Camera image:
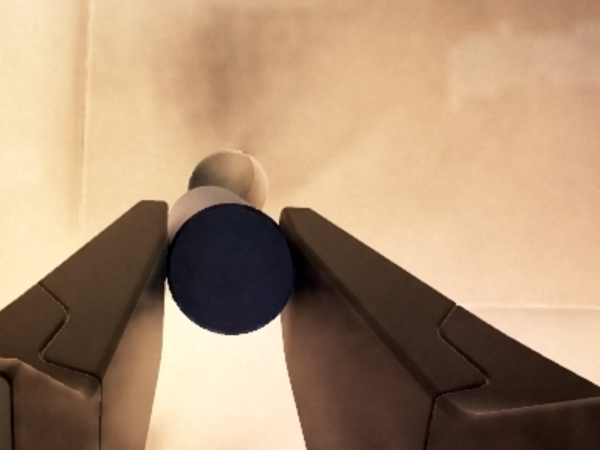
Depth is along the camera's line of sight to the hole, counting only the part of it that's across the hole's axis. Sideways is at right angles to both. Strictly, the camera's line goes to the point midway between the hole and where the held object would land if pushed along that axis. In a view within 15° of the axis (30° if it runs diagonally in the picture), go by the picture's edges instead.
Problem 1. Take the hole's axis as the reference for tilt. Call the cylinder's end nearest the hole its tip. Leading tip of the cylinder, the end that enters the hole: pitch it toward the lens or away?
Toward the lens
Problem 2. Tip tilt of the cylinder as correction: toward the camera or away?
As correction, the tip should be tilted 12.0° toward the camera.
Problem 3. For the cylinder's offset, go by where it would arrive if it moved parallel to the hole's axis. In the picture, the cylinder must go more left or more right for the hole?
More right
